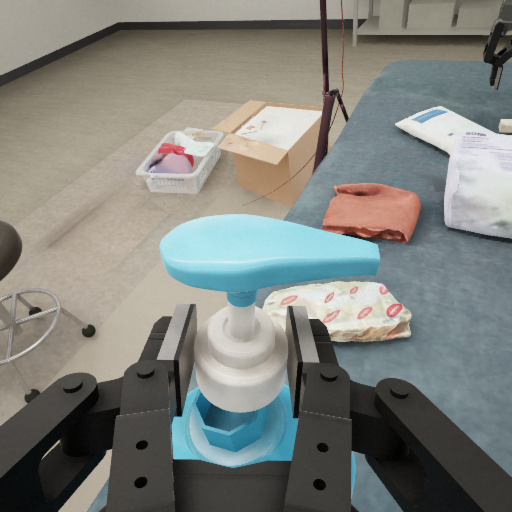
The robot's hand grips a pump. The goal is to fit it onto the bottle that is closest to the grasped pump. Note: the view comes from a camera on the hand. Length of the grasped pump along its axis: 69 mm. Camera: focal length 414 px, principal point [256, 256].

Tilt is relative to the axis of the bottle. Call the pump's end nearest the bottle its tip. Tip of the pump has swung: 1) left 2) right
1

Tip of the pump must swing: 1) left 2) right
2

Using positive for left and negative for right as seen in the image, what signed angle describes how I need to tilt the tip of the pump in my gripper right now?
-8.8°

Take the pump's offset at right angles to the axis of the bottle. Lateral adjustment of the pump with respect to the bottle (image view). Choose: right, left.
Left

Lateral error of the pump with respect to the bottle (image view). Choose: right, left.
Right

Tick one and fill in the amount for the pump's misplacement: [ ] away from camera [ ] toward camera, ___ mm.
Away from camera, 2.4 mm

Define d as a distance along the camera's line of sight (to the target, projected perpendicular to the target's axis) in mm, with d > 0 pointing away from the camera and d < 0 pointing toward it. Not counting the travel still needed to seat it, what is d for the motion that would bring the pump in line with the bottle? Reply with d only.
-2.4
